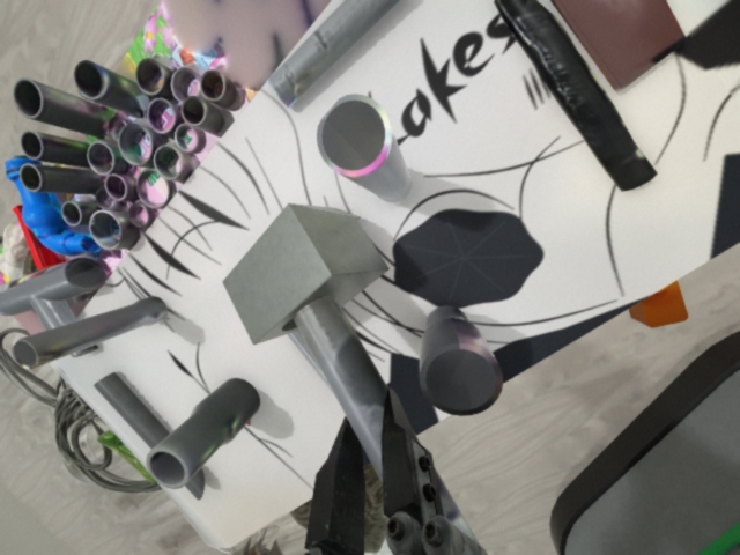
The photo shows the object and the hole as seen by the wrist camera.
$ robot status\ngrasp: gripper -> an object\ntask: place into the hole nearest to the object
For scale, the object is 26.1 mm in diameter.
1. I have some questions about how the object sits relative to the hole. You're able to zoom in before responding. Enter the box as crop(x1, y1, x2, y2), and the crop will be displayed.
crop(240, 250, 450, 460)
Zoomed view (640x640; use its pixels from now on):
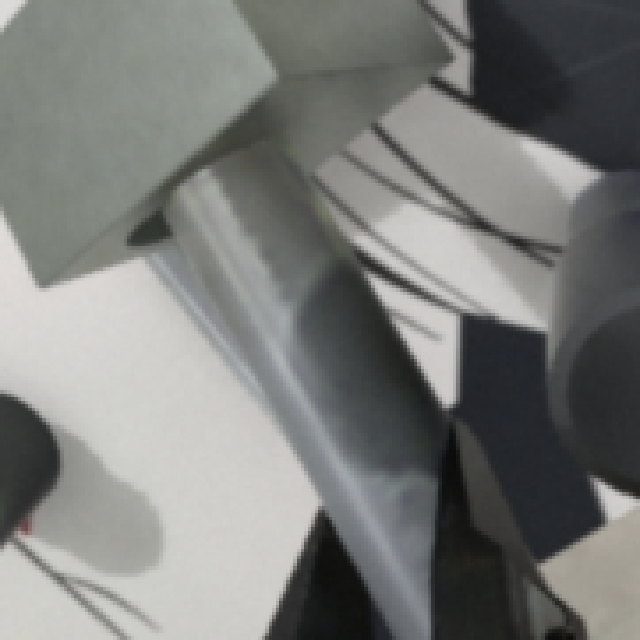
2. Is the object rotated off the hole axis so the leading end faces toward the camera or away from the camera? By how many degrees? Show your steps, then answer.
If it were straight, the object would be seen about 76° from end-on
It's seen about 77° from end-on
Its tail end leans 77 - 76 = 1° away from the camera, so its leading end points toward the camera
Answer: 1° toward
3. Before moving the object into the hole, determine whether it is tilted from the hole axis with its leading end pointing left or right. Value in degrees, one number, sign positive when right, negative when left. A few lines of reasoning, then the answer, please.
Leading end at (226, 174)
50 mm back along its center line: (363, 417)
If it were straight, that would be at (364, 417)
The difference has a component of 1.6 px left
At about 5.9 px/mm, that's 1.6 / 5.9 = 0.3 mm
Its tail end leans asin(0.3 / 50) = 0° that way
Answer: 0
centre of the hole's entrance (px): (197, 206)
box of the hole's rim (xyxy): [126, 165, 263, 247]
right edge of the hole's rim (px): (264, 168)
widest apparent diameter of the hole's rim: 157 px
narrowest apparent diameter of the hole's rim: 33 px
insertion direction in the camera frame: [-0.52, -0.82, 0.22]
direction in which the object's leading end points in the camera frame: [-0.52, -0.83, 0.22]
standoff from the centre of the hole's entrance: 1.3 mm
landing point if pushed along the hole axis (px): (222, 168)
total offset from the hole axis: 19.1 mm
